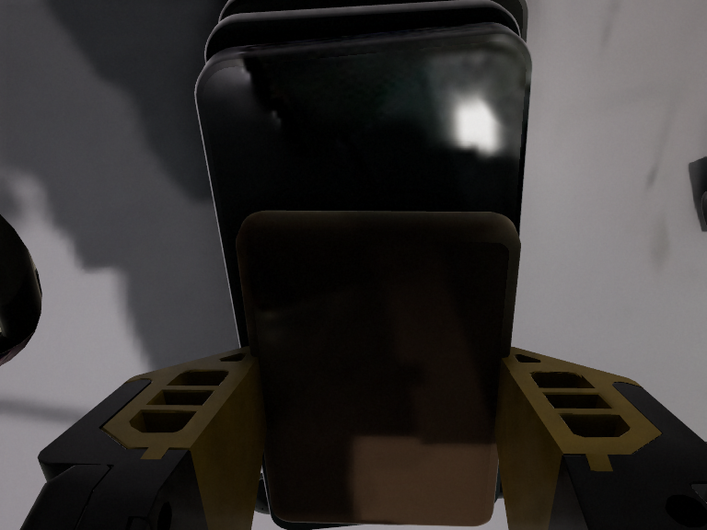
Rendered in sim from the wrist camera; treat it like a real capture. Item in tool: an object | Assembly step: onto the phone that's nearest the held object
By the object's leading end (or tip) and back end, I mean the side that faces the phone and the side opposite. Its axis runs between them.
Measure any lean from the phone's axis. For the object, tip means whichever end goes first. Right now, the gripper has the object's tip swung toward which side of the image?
Right
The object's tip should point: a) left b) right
a
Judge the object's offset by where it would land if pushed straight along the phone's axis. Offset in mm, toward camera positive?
-6.2 mm
